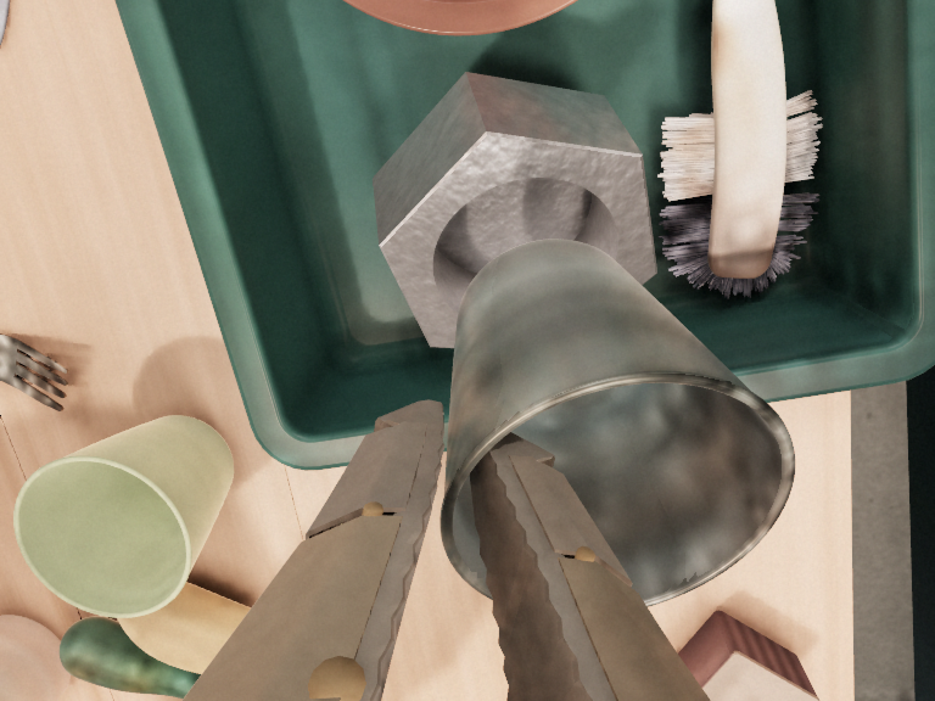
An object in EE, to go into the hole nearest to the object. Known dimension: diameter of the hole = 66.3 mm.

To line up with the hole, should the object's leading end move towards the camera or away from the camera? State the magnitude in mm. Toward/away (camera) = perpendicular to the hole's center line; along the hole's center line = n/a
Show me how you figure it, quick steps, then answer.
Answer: Leading end at (544, 314), hole at (526, 261)
Gap along the axis ≈ 31.3 mm
Pushed straight in, it lands at (524, 254)
Its miss has a component of 6.9 px towards the camera
Scale that way ≈ 2.22 px/mm
Offset = 6.9 / 2.22 = 3.1 mm
Answer: 3.1 mm away
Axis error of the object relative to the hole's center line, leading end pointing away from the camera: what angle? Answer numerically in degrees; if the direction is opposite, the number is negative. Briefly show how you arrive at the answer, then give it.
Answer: Leading end at (544, 314)
50 mm back along its center line: (583, 421)
If it were straight, that would be at (587, 440)
The difference has a component of 17.1 px towards the camera
At about 2.25 px/mm, that's 17.1 / 2.25 = 7.6 mm
Its back end leans asin(7.6 / 50) = 9° that way, so its leading end points away from the camera
Answer: +9
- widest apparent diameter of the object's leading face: 173 px
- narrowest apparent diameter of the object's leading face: 141 px
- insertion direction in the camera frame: [-0.15, -0.70, 0.70]
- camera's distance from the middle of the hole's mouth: 24.2 cm
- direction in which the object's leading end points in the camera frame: [-0.11, -0.59, 0.80]
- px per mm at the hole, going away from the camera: 2.2
